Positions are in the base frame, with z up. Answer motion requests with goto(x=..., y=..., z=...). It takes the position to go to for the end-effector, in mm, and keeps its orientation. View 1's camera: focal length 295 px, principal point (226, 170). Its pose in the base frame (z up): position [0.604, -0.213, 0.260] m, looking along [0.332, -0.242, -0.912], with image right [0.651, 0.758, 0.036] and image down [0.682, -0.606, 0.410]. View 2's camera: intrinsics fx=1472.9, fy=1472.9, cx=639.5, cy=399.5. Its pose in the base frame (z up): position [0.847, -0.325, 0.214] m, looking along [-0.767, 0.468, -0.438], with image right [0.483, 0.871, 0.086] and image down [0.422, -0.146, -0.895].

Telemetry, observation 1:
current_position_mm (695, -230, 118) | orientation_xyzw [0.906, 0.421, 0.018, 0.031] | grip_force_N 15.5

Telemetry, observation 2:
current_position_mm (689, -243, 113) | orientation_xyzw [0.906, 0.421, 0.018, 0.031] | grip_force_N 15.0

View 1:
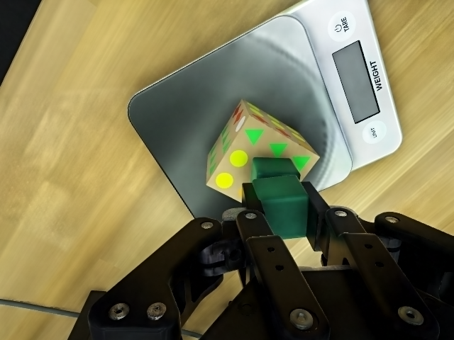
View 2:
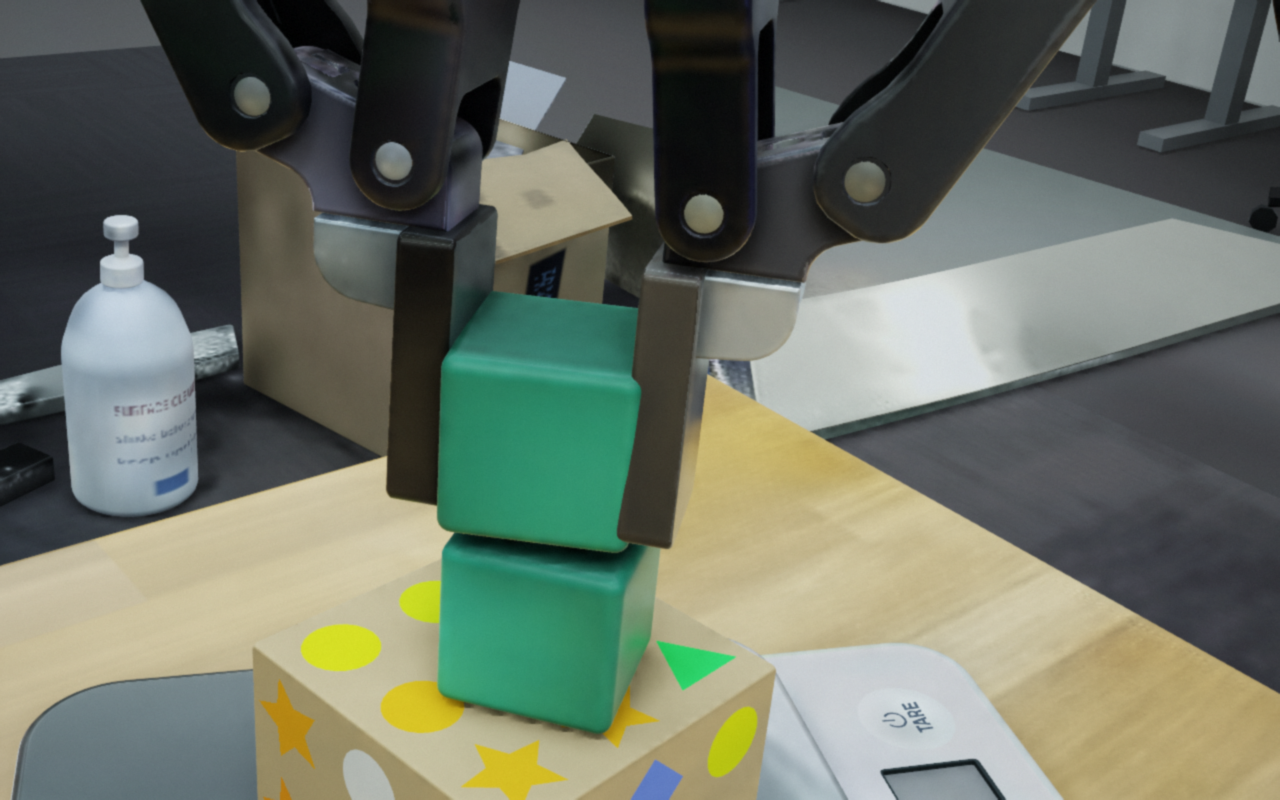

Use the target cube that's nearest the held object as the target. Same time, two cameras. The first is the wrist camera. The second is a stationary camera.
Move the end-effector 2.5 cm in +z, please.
goto(x=689, y=-243, z=138)
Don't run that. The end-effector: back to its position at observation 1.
goto(x=695, y=-230, z=118)
